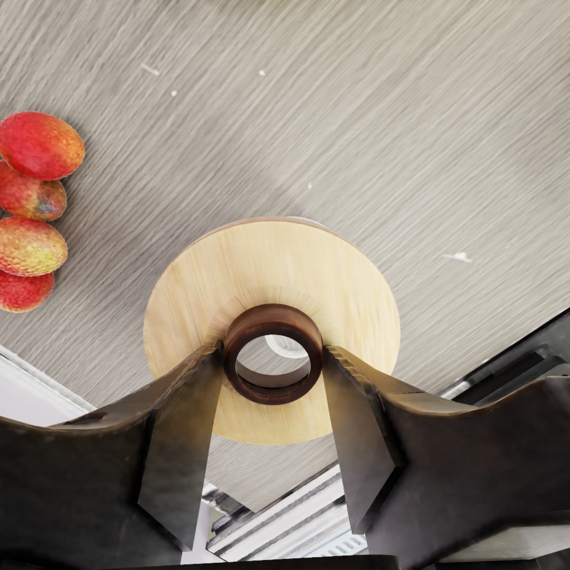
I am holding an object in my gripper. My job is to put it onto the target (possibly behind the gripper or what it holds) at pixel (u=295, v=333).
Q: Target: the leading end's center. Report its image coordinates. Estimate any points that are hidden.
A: (273, 335)
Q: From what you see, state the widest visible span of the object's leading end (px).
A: 240 px
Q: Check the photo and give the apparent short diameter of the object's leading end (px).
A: 211 px
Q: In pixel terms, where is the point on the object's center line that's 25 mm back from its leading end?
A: (273, 364)
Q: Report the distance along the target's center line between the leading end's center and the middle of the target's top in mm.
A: 8.7 mm
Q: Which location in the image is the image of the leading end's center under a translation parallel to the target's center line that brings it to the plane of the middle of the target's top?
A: (273, 327)
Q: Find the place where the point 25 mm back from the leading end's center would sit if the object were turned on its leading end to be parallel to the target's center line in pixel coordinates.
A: (272, 366)
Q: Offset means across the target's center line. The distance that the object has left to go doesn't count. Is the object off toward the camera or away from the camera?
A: toward the camera
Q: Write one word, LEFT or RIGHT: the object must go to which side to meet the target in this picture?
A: RIGHT
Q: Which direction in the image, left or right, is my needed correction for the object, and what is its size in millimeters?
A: Right, 11.6 mm
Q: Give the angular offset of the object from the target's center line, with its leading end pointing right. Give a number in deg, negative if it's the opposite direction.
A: 0
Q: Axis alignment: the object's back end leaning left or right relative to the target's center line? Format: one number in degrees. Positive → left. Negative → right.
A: 0
